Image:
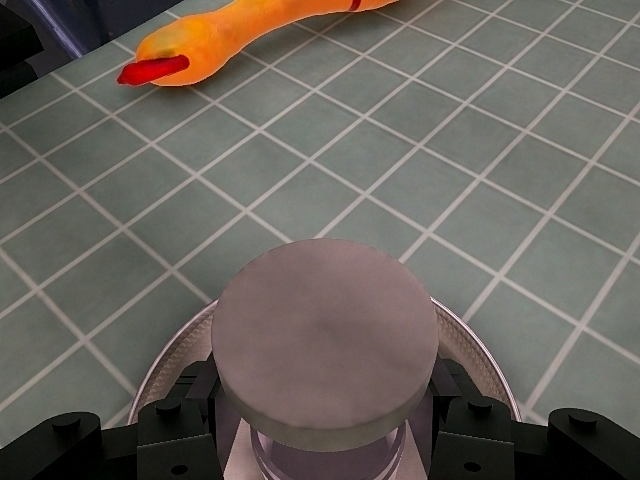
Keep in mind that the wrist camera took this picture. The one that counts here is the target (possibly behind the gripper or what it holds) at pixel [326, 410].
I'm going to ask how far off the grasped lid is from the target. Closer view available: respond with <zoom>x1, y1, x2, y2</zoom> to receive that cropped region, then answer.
<zoom>90, 110, 460, 480</zoom>
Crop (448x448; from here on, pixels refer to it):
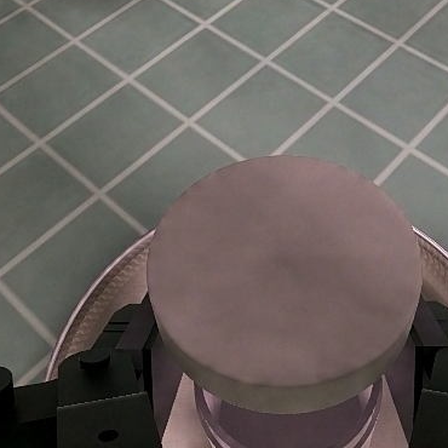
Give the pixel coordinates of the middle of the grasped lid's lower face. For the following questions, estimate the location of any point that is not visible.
[284, 285]
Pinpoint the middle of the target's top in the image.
[286, 364]
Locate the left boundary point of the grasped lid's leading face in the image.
[155, 289]
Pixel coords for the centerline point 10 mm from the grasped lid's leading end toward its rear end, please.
[284, 257]
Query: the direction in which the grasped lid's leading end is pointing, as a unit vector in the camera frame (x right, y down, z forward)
[0.01, 0.69, 0.73]
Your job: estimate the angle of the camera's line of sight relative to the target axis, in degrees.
20°
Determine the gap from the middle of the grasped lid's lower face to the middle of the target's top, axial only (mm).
32.7 mm
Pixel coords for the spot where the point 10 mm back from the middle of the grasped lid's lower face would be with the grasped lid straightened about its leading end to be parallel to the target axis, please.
[283, 262]
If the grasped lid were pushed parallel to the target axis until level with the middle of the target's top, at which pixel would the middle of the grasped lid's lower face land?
[286, 346]
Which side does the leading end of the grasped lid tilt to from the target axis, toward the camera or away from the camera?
toward
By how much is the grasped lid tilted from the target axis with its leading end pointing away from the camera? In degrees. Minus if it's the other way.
-6
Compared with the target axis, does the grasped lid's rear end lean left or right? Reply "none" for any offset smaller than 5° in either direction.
none
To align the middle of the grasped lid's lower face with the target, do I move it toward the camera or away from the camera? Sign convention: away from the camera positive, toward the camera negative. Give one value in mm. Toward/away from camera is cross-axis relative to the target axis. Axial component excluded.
-4.4
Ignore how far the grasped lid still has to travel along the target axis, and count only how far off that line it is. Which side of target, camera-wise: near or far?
Far.
